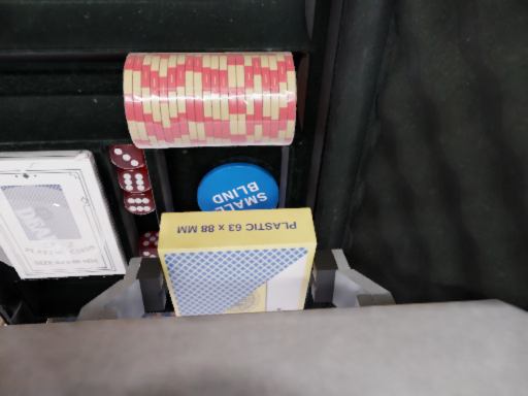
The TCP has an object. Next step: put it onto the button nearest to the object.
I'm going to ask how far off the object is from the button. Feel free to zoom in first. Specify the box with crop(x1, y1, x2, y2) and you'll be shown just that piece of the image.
crop(100, 150, 340, 390)
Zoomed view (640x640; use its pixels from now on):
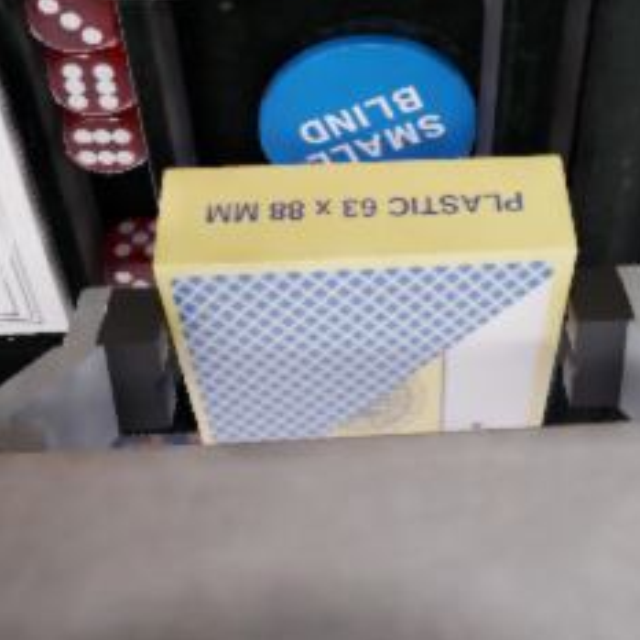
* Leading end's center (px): (370, 310)
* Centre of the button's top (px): (368, 131)
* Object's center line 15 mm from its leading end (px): (372, 379)
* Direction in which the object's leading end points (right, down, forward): [-0.07, -0.74, 0.67]
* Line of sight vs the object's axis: 57.4°
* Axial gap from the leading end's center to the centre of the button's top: 0.047 m
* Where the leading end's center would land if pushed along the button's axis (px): (364, 144)
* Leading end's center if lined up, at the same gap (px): (376, 296)
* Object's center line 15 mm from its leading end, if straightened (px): (373, 375)
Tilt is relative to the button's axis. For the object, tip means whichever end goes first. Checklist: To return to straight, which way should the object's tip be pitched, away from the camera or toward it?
The tip should be pitched 5.7° away from the camera.
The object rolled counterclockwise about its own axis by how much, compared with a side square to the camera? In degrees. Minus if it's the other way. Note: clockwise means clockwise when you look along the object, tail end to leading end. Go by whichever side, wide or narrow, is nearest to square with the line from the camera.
0.2
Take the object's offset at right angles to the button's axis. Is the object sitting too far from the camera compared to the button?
Yes
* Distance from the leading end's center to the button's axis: 0.004 m
